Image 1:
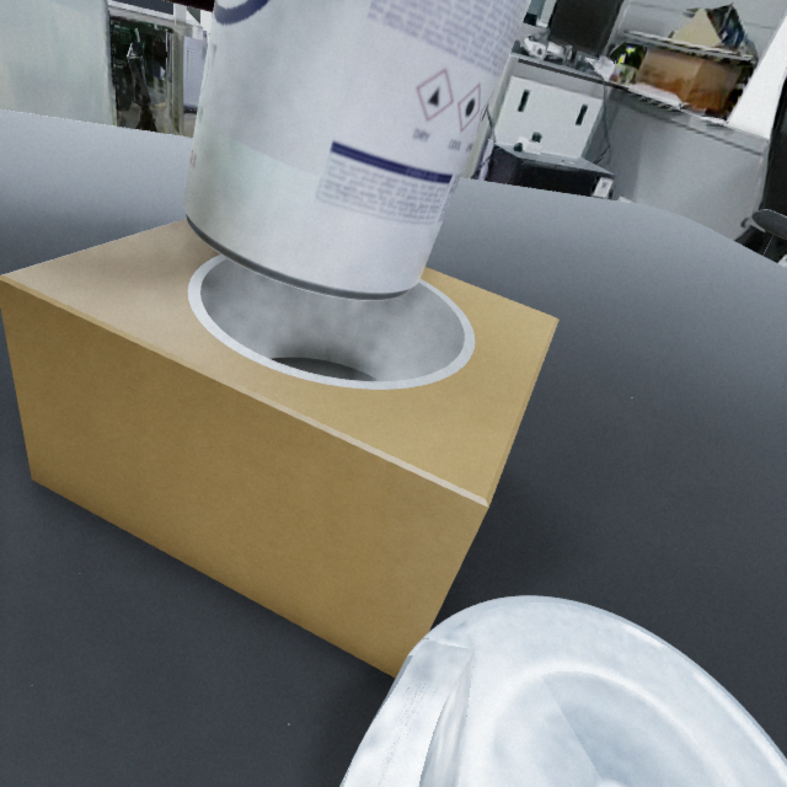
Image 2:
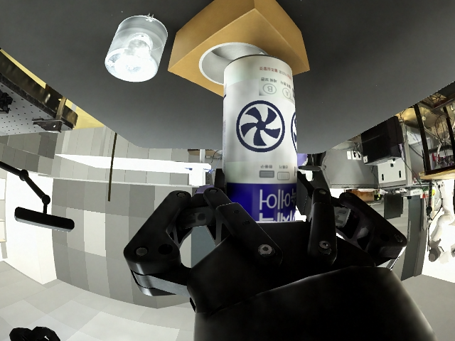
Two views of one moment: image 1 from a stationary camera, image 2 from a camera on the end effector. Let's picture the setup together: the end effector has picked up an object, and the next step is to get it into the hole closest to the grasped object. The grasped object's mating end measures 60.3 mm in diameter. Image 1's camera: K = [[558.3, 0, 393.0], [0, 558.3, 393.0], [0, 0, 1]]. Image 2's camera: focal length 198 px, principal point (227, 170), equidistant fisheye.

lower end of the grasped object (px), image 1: (305, 245)
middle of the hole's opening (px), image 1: (338, 304)
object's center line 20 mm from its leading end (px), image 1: (327, 167)
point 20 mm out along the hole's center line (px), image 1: (355, 223)
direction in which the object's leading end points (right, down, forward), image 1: [-0.34, 0.80, 0.49]
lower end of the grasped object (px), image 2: (257, 71)
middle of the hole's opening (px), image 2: (235, 67)
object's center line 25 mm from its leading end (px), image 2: (258, 96)
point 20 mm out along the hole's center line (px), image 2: (235, 85)
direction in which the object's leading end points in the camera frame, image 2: [0.02, -1.00, 0.02]
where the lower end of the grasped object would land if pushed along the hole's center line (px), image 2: (257, 66)
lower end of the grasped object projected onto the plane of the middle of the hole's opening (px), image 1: (302, 267)
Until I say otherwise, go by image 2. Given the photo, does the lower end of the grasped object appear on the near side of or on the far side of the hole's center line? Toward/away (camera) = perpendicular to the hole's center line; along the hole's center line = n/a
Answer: near side
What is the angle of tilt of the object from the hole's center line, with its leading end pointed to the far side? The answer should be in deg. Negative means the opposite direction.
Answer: -7
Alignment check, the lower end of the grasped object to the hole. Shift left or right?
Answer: left
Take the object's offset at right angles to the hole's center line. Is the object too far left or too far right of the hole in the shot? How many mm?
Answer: Right, 20 mm
